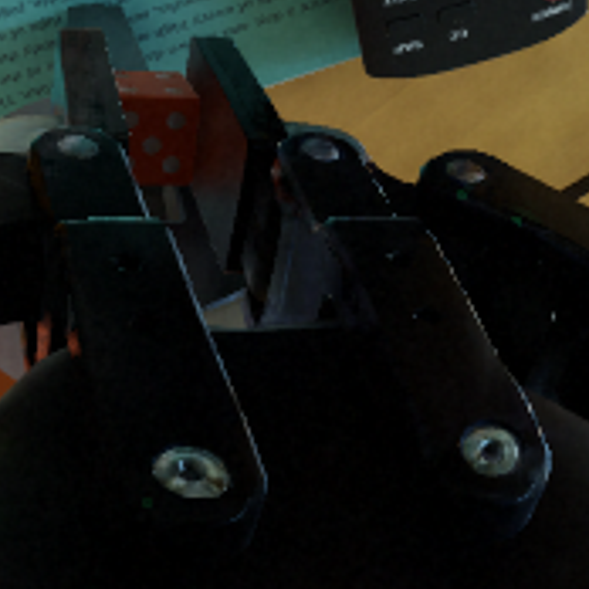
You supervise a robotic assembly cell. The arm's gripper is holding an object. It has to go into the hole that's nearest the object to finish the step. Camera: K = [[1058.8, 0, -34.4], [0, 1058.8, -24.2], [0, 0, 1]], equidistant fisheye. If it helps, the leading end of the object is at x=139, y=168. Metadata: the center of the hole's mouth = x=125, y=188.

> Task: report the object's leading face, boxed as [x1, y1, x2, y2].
[89, 151, 191, 186]
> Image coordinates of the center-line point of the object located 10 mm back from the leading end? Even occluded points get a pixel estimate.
x=144, y=111
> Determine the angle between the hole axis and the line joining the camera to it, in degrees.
49°
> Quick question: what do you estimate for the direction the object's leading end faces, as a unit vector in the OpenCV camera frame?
[-0.04, 0.98, 0.21]
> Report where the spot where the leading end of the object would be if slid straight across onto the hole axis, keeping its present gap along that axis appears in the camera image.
x=126, y=175
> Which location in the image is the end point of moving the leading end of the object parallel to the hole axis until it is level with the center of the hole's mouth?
x=138, y=181
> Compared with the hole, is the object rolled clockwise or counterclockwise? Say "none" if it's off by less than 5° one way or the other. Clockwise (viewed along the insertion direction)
none
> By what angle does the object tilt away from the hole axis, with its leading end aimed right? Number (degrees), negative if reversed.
-2
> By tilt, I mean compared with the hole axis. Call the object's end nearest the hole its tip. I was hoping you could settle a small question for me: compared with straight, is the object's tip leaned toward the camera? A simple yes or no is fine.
Yes
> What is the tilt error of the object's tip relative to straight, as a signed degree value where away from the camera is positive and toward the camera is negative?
-18°
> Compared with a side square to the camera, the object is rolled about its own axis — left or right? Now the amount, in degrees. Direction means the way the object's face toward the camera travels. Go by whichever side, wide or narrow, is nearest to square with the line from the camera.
Right, 11°
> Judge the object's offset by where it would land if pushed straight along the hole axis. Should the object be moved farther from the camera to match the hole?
No
